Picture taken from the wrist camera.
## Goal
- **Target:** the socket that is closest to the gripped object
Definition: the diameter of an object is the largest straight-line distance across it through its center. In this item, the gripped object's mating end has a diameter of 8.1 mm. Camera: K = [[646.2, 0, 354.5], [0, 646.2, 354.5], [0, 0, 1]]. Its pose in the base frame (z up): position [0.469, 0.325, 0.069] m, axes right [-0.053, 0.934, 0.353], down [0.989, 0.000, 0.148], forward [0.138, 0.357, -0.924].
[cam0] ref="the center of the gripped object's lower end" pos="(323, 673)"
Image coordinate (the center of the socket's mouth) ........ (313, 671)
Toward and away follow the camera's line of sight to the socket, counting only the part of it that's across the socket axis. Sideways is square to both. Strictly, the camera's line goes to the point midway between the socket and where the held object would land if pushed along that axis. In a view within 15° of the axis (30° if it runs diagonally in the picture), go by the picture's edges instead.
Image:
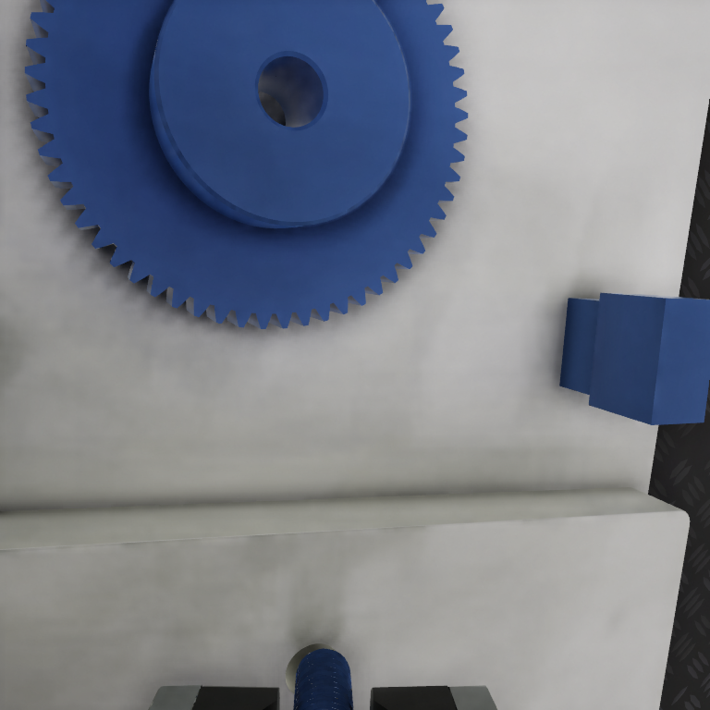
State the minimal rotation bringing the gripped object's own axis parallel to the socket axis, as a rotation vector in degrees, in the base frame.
[-18, 6, 0]

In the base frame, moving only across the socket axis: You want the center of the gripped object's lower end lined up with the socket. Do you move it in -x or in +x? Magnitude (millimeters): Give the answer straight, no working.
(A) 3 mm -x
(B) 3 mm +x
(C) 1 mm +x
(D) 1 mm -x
B

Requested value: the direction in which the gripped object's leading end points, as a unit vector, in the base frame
[0.11, 0.31, -0.95]

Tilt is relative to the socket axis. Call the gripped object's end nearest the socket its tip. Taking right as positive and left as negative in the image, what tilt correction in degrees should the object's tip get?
-13°

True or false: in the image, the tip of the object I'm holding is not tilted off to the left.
True

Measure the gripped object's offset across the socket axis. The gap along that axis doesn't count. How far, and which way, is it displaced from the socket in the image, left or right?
1 mm right

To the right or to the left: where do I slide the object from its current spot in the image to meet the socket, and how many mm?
To the left, 1 mm

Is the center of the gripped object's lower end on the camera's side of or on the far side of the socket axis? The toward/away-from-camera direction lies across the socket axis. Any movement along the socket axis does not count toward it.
Camera's side

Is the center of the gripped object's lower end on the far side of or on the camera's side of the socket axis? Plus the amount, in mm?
2 mm to the camera's side

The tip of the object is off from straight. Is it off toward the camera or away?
away

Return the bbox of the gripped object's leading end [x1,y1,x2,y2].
[295, 646, 350, 700]

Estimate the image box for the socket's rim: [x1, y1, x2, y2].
[286, 644, 339, 697]

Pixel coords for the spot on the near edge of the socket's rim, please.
(302, 649)

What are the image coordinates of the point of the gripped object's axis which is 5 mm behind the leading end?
(323, 691)

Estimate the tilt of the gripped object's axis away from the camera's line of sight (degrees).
28

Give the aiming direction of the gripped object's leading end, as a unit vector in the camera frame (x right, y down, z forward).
[-0.05, -0.03, 1.00]

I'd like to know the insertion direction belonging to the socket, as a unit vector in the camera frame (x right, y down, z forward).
[-0.35, -0.15, 0.92]

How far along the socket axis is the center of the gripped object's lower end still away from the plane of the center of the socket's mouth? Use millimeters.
5 mm

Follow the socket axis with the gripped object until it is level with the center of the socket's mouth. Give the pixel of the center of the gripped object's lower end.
(314, 655)
